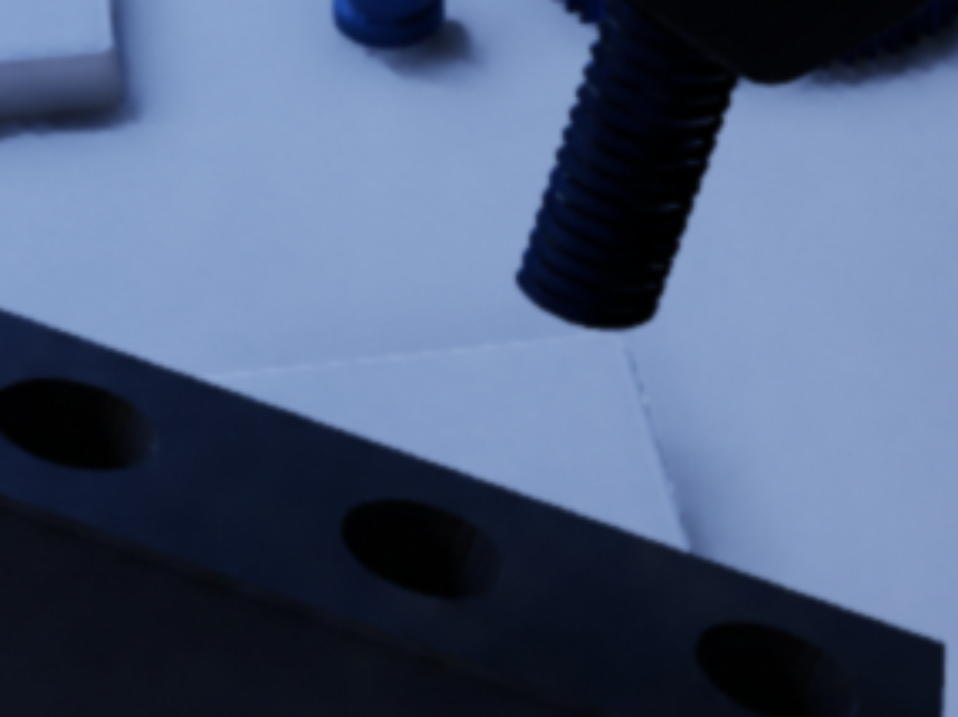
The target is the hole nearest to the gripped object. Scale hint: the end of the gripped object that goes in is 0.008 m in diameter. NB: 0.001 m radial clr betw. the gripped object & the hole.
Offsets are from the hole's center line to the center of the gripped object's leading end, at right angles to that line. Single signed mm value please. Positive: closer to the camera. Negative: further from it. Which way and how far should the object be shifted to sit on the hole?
-1.2

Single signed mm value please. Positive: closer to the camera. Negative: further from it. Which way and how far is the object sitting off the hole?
1.2

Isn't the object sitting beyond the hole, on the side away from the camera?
No

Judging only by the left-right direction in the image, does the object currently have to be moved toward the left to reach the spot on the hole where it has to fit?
Yes

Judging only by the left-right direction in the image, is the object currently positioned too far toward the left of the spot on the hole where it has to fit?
No

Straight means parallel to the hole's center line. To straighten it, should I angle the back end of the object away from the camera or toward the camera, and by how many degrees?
Away from the camera, 3 degrees

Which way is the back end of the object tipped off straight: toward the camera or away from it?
The back end is tipped toward the camera.
